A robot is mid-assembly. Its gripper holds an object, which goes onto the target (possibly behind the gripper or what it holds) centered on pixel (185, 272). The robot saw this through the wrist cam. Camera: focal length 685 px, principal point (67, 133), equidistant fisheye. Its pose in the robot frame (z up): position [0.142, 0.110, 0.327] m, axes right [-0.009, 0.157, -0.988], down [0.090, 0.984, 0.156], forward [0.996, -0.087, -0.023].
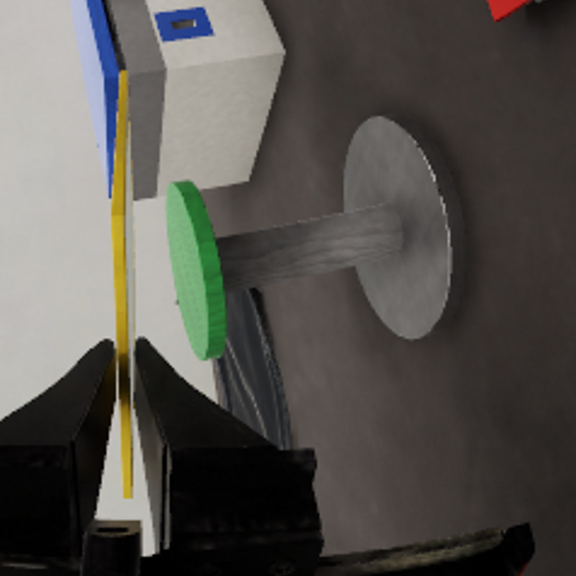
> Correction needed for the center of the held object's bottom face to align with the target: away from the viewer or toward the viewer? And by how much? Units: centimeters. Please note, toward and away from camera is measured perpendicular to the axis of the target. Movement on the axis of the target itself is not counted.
Unclear from this view: probably between 1.30 cm away and 3.80 cm away. I'd look again from closer, or from another side.
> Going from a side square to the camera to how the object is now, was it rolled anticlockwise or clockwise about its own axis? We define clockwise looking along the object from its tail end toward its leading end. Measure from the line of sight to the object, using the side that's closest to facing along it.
clockwise
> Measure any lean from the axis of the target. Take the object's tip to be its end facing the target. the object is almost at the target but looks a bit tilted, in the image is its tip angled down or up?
its tip is angled down.
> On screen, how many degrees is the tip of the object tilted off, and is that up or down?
8°, down
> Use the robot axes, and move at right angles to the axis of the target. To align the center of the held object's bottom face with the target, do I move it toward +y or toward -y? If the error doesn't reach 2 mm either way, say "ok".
+y
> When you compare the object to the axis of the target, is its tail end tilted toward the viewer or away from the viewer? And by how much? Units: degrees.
6° away
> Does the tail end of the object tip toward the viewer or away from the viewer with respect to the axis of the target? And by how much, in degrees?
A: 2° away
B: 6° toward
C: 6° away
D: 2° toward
C
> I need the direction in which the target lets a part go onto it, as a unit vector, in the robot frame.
[0.00, 0.00, -1.00]
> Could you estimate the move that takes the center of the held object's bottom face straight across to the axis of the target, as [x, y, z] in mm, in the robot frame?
[16.2, 11.1, 0.0]
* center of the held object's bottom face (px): (131, 257)
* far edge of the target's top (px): (172, 273)
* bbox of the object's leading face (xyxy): [123, 70, 135, 499]
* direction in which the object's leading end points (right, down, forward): [0.99, -0.04, -0.11]
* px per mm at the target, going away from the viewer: 0.4
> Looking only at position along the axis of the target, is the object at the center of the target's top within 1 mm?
no
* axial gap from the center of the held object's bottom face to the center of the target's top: 2.15 cm
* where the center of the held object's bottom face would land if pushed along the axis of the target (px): (188, 247)
